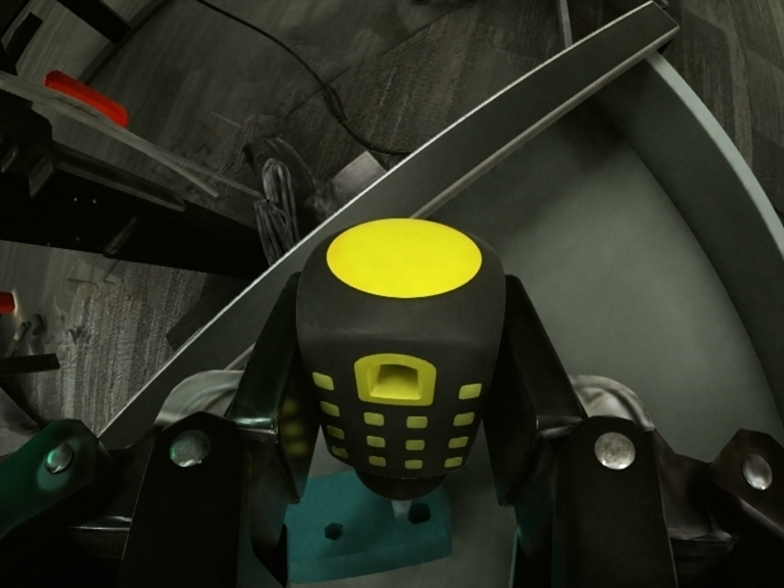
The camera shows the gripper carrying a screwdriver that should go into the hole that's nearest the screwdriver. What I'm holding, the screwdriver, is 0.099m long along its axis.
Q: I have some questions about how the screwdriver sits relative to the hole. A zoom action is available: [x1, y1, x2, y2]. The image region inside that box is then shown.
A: [350, 478, 460, 588]
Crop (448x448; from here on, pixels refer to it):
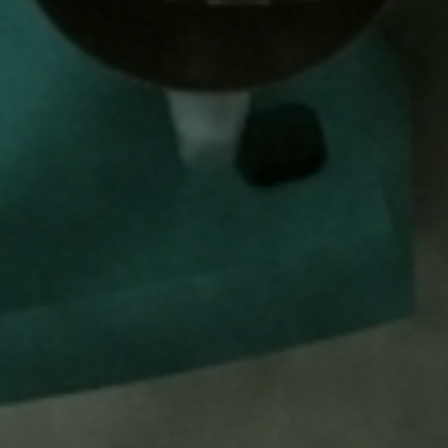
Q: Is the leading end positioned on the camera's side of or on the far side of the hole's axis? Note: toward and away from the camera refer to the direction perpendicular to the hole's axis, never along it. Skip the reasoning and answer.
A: camera's side
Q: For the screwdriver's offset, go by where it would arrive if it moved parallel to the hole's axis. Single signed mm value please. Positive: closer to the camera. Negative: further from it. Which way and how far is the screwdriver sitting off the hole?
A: 2.2
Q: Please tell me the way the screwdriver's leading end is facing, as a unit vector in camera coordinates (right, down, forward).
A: [0.01, 0.80, 0.60]
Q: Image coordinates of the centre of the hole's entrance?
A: (278, 144)
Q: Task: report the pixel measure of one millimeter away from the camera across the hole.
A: 10.1
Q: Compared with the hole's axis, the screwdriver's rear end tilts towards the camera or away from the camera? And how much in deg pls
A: 9° towards
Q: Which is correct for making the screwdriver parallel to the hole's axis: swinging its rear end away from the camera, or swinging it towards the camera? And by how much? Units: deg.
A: 9° away
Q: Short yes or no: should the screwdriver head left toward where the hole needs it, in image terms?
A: No
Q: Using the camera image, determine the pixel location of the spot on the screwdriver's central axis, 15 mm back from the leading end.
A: (208, 87)
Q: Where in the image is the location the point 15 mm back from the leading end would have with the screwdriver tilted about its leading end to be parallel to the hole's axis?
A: (171, 70)
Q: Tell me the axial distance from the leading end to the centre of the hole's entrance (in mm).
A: 6.1
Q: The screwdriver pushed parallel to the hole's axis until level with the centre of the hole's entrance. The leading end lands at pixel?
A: (220, 188)
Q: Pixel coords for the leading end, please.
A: (207, 157)
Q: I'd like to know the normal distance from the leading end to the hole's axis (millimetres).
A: 6.2
